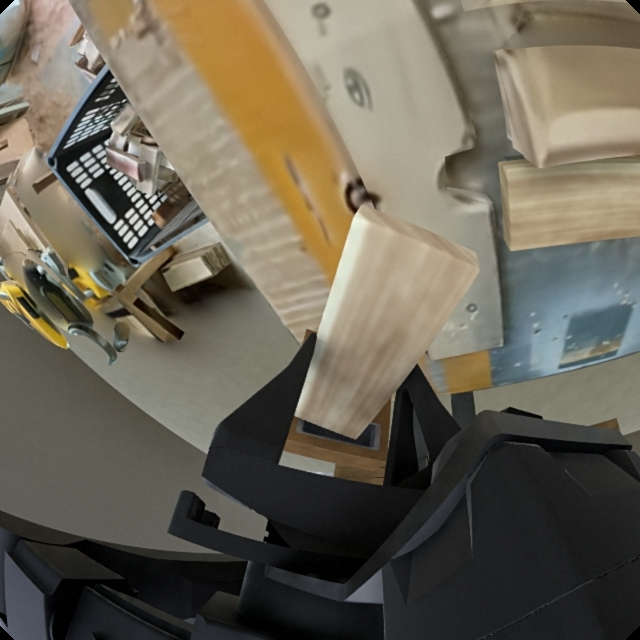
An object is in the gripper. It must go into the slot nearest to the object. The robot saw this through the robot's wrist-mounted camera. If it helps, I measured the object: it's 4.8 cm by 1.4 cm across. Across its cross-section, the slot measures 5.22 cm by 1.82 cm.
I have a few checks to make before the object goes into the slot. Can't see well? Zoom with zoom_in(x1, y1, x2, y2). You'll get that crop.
zoom_in(200, 210, 480, 490)
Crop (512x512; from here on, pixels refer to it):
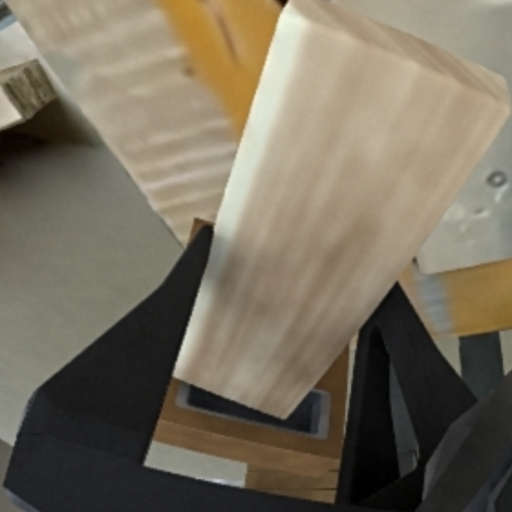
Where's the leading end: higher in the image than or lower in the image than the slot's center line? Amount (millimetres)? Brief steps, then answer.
Leading end at x=231, y=384, slot at x=256, y=399
Gap along the axis ≈ 1.2 mm
Pushed straight in, it lands at x=231, y=385
Its miss has a component of 12.7 px up in the image
Scale that way ≈ 2.37 px/mm
Offset = 12.7 / 2.37 = 5.4 mm
So: 5.4 mm higher
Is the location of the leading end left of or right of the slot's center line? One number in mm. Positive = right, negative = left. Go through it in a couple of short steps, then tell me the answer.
Leading end at x=231, y=384, slot at x=256, y=399
Gap along the axis ≈ 1.2 mm
Pushed straight in, it lands at x=231, y=385
Its miss has a component of 25.1 px left
Scale that way ≈ 2.54 px/mm
Offset = 25.1 / 2.54 = 9.9 mm
So: -9.9
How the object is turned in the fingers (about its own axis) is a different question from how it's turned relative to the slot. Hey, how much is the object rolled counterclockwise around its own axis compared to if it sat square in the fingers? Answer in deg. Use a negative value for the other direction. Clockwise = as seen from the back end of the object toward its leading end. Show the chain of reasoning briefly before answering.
Across its leading end, its midline runs from x=173, y=360 to x=289, y=406
Square in the fingers, that would run from x=170, y=368 to x=291, y=397
So it's rolled about 9° clockwise
So: -9
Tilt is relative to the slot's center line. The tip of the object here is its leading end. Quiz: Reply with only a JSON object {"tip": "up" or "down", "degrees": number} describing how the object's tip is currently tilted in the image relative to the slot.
{"tip": "down", "degrees": 2}
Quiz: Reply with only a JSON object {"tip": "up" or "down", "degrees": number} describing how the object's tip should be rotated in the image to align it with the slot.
{"tip": "up", "degrees": 2}
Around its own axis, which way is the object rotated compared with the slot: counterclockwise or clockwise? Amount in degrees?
9° clockwise
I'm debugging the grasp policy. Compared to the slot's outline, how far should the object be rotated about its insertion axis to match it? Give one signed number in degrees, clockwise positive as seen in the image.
-9°
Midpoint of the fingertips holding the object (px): x=294, y=262
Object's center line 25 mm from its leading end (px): x=248, y=354
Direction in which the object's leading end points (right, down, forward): [-0.21, 0.68, 0.71]
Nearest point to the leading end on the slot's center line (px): x=257, y=398
